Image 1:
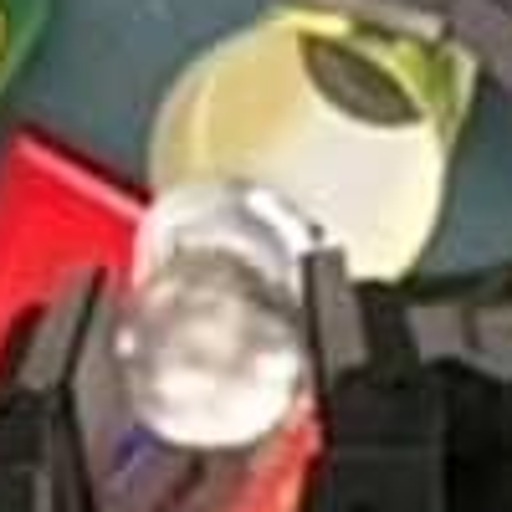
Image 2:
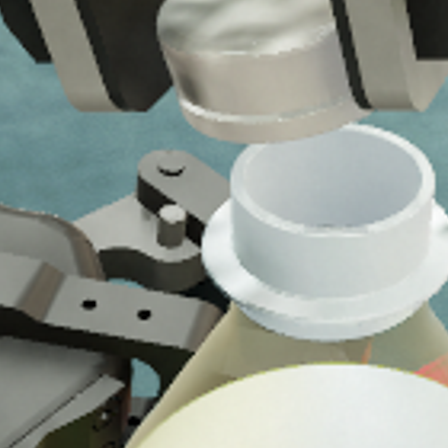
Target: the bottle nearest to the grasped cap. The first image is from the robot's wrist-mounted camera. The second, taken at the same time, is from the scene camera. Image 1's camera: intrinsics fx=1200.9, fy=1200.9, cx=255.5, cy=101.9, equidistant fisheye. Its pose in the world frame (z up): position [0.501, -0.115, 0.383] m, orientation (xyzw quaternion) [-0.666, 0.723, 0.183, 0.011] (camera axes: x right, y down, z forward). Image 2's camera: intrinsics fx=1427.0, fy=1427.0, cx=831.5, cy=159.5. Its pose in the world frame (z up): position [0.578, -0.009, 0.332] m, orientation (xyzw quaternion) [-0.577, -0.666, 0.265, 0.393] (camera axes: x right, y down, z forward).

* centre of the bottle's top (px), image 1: [207, 294]
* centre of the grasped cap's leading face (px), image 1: [213, 334]
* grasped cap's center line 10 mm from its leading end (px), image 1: [211, 361]
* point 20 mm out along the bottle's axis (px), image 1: [166, 348]
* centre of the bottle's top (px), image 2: [334, 174]
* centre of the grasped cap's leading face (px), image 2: [300, 80]
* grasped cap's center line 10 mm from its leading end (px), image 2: [278, 10]
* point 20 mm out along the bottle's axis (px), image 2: [339, 42]
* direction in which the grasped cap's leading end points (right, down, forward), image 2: [0.05, 0.81, 0.58]
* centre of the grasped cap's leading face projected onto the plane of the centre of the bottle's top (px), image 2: [299, 162]
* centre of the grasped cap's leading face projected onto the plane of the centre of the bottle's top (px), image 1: [236, 300]
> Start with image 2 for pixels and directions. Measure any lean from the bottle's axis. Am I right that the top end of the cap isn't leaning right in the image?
Yes
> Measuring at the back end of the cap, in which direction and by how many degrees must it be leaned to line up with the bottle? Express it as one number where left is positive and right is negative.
-15.2°
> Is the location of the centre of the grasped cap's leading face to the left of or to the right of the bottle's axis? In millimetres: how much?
left, 4.3 mm
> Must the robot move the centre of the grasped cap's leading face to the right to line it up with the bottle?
yes
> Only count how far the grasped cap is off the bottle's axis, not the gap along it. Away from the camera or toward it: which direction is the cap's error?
Away from the camera.
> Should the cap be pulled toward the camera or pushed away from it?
pulled
